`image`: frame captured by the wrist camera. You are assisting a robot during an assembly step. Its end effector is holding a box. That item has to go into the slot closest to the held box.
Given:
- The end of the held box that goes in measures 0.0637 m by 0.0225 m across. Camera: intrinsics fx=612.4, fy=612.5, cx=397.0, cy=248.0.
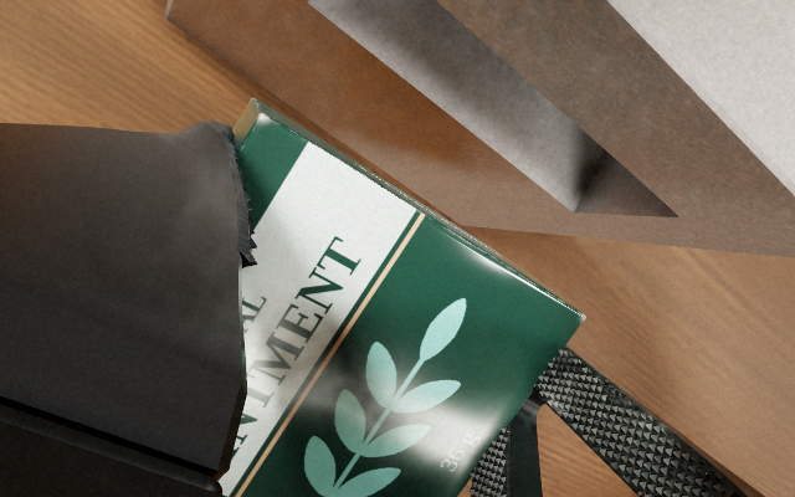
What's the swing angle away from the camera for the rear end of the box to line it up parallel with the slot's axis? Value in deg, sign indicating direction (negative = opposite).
-15
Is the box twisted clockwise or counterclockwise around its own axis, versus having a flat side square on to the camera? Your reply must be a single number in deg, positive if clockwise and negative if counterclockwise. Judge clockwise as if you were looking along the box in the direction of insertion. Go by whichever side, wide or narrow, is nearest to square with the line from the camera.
+24
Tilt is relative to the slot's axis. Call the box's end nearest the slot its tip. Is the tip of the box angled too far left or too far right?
Too far right
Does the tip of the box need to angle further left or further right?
Further left
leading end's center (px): (426, 206)
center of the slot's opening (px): (496, 111)
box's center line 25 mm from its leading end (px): (347, 329)
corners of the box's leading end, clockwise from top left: (252, 94), (530, 267), (592, 312), (262, 109)
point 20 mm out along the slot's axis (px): (441, 211)
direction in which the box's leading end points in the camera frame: [0.54, -0.83, -0.12]
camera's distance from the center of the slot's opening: 10.8 cm
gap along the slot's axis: 20.3 mm
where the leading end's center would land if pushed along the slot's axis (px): (482, 104)
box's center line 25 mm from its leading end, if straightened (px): (352, 340)
